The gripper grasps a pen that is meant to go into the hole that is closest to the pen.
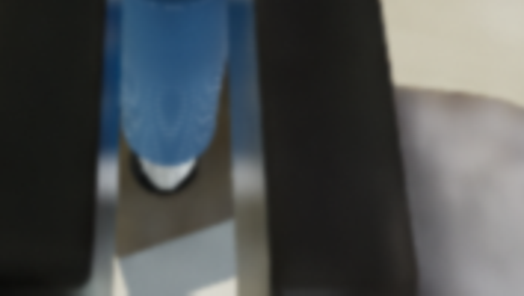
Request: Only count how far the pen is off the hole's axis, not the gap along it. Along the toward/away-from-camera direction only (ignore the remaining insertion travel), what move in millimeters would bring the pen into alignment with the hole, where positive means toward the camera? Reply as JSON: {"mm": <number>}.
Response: {"mm": -3}

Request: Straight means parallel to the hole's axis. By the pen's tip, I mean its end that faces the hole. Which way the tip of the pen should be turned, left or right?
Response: It should be turned to the right.

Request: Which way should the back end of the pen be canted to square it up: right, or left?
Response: It should be canted left.
